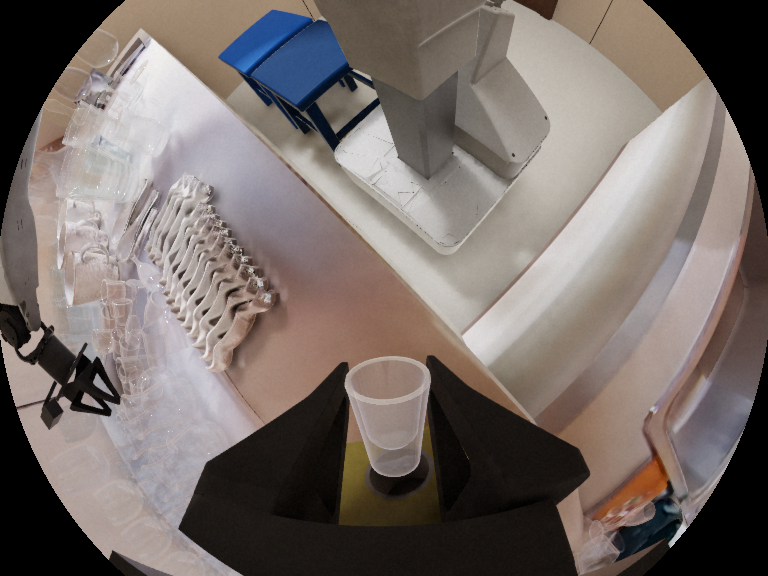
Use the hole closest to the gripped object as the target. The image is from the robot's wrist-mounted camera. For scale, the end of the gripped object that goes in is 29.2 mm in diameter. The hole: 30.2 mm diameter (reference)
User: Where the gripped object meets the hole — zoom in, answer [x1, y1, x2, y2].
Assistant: [240, 340, 450, 550]
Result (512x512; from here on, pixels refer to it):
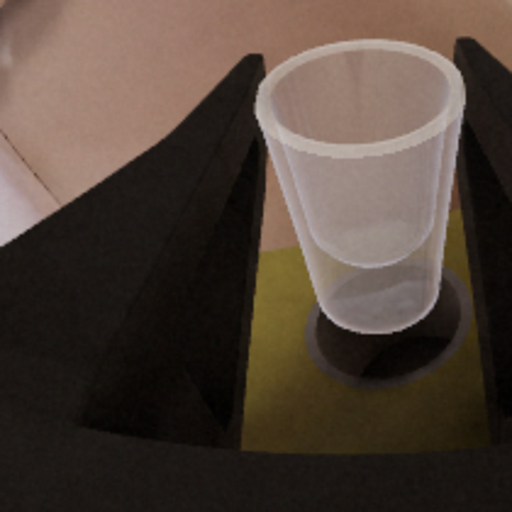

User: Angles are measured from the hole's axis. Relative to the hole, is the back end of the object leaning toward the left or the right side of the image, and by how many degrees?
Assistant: Toward the right side, 11.1 degrees

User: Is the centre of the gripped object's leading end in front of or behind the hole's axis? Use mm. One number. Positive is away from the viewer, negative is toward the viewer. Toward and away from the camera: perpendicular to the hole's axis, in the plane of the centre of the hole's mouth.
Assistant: 4

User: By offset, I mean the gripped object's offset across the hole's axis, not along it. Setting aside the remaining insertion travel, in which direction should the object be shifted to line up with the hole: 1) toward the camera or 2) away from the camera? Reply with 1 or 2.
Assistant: 1

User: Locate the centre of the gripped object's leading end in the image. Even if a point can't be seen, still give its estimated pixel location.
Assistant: (378, 290)

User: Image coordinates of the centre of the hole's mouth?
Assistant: (387, 318)

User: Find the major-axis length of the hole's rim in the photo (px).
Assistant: 149 px

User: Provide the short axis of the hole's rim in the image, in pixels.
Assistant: 109 px

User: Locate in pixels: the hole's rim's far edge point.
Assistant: (365, 271)

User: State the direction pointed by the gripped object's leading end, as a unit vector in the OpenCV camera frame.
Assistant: [0.08, 0.97, 0.23]

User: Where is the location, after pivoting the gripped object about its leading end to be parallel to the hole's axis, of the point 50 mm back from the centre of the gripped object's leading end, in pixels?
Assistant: (299, 103)

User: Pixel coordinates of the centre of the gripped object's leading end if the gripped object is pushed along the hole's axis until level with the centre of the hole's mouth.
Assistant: (384, 305)
